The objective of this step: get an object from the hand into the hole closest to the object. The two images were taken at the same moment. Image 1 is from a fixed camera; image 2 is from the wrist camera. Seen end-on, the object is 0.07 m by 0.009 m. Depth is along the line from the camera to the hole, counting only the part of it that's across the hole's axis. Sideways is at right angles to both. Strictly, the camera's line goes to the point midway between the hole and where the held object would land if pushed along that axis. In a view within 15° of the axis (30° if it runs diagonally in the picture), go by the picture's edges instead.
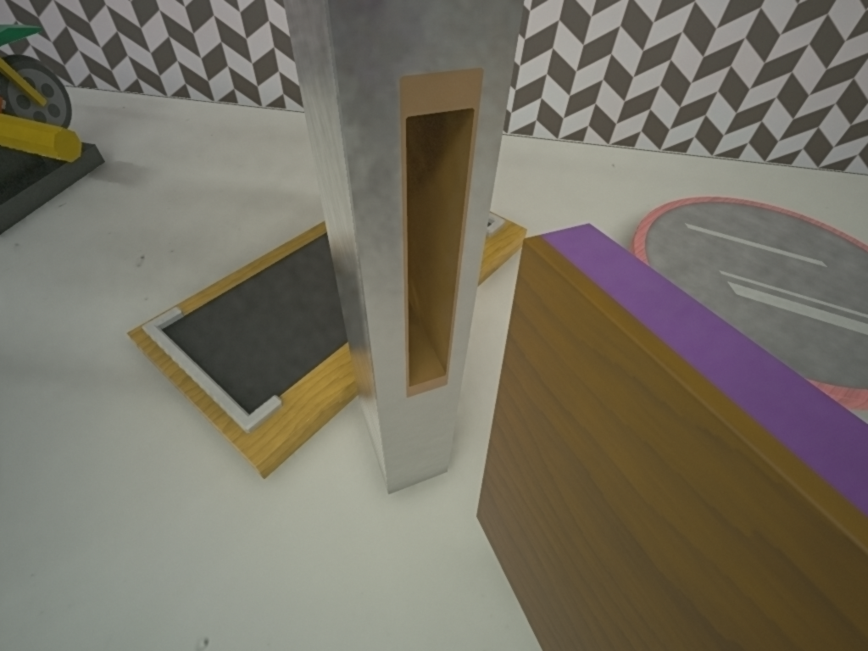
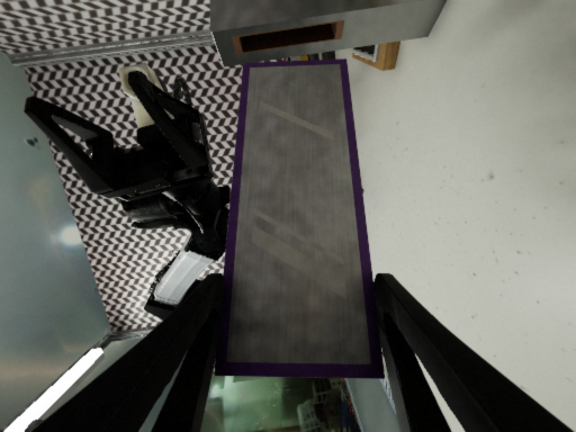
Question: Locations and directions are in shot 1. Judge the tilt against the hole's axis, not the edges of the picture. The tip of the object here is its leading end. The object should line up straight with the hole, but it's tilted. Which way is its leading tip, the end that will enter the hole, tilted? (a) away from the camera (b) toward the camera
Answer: a
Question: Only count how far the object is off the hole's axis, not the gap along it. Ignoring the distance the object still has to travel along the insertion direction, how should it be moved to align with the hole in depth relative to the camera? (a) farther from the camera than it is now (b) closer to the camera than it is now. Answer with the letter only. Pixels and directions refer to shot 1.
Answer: b
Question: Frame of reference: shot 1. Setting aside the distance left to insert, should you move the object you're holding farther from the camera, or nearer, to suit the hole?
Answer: Nearer
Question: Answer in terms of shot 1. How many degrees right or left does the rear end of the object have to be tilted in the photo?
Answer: 4° left.
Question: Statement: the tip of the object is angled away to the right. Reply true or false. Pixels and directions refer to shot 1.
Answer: false
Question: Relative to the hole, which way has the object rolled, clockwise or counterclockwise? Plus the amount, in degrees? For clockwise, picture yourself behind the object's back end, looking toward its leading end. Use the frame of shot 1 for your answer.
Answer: Clockwise, 1°
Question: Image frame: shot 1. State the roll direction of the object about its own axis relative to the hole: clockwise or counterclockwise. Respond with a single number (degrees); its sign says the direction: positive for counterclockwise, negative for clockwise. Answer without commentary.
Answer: -1
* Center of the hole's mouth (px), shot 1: [432, 288]
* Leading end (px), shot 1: [514, 415]
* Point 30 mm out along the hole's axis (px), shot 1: [497, 406]
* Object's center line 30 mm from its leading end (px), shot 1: [645, 608]
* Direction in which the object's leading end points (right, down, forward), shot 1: [-0.39, -0.63, 0.68]
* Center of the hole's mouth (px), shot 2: [288, 37]
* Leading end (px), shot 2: [294, 67]
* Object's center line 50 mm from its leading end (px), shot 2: [295, 125]
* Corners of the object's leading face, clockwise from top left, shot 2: [243, 62], [346, 58], [344, 71], [246, 75]
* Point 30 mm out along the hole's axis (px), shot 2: [293, 67]
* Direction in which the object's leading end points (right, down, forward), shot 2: [0.00, -0.95, 0.32]
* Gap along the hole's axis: 32.4 mm
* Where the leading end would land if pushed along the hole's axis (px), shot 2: [288, 35]
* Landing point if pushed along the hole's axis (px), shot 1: [440, 286]
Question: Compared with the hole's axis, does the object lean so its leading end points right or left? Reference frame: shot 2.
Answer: Right
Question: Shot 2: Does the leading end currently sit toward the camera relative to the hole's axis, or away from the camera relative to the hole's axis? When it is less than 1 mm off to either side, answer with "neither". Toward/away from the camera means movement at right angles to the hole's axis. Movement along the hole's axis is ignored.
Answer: Toward
